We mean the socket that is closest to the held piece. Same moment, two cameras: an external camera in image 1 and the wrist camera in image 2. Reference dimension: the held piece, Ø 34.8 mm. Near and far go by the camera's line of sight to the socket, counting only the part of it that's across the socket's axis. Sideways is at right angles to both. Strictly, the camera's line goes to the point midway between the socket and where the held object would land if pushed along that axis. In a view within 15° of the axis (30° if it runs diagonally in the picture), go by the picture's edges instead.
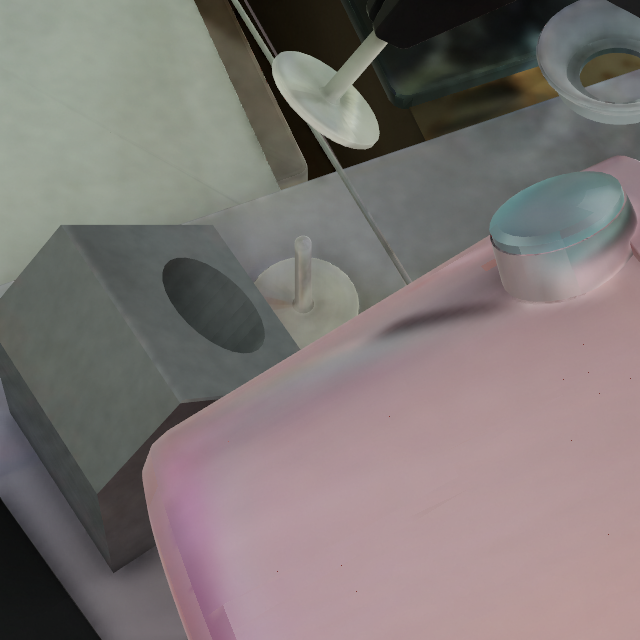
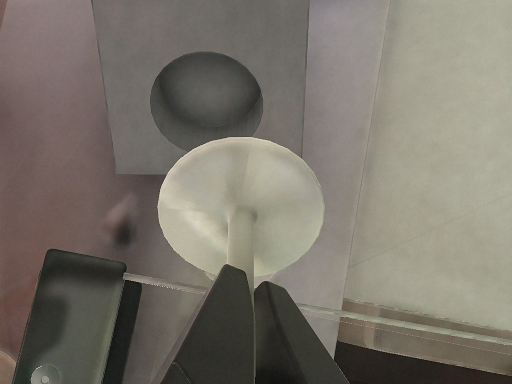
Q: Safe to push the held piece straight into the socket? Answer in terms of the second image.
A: No. Shift the held piece 0.011 m to the left and 0.009 m further from the camera. Then push it straight in.
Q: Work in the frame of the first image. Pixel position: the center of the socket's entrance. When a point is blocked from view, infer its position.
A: [214, 304]
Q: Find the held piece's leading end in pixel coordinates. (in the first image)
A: [323, 102]
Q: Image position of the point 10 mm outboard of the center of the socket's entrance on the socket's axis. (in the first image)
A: [235, 281]
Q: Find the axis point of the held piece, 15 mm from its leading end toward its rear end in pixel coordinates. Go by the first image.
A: [357, 63]
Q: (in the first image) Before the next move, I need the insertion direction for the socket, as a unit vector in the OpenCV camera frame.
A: [-0.61, 0.65, 0.46]
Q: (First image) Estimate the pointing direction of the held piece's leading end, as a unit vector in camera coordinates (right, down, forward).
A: [-0.60, 0.65, 0.46]
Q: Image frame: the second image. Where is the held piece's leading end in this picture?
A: [241, 209]
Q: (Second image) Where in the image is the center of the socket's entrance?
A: [206, 106]
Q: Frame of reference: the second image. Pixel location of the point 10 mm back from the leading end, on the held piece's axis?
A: [240, 237]
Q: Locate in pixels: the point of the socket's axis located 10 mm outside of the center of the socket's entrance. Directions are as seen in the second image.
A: [204, 120]
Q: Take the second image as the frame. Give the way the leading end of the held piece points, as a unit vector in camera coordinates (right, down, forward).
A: [-0.01, -0.54, 0.84]
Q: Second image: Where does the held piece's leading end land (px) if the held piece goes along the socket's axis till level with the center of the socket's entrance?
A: [245, 82]
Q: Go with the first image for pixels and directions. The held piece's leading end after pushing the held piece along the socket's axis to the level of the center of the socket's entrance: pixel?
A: [174, 273]
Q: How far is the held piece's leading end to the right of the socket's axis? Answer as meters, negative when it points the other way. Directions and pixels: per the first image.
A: -0.014
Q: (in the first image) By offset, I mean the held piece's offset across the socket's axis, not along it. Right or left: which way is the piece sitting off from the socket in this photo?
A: left
